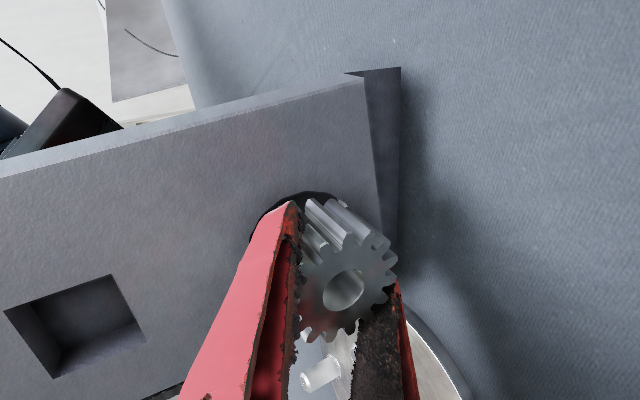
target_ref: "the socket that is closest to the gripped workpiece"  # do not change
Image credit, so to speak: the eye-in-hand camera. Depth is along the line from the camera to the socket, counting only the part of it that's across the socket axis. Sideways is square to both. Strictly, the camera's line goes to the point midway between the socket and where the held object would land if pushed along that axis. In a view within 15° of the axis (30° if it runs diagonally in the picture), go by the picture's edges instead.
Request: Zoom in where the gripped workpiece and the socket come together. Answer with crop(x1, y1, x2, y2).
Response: crop(230, 130, 440, 340)
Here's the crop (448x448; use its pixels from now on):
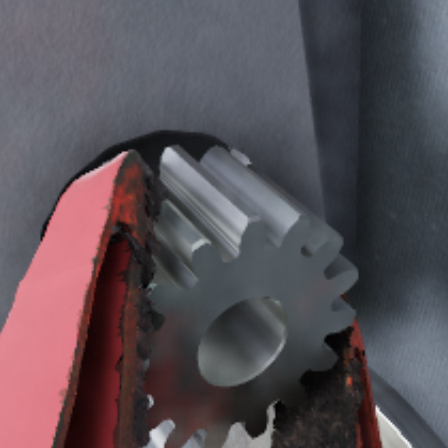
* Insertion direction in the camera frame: [-0.36, -0.37, 0.86]
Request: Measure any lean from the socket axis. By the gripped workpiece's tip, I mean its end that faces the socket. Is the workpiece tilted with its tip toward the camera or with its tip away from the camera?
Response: It's tilted 6° with its tip toward the camera.
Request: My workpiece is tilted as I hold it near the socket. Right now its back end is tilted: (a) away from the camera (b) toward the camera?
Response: a
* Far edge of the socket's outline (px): (214, 321)
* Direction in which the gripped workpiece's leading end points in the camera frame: [-0.46, -0.40, 0.79]
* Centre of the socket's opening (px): (160, 244)
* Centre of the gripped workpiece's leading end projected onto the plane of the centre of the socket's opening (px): (160, 245)
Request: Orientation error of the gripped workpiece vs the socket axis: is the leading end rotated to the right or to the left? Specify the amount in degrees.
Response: 4° left
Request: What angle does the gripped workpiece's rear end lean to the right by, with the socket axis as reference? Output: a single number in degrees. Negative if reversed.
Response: 4
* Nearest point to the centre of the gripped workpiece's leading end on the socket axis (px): (167, 255)
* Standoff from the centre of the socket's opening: 4.0 mm
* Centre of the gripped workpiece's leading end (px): (168, 255)
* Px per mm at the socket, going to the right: 5.7
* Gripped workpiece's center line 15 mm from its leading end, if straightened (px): (201, 302)
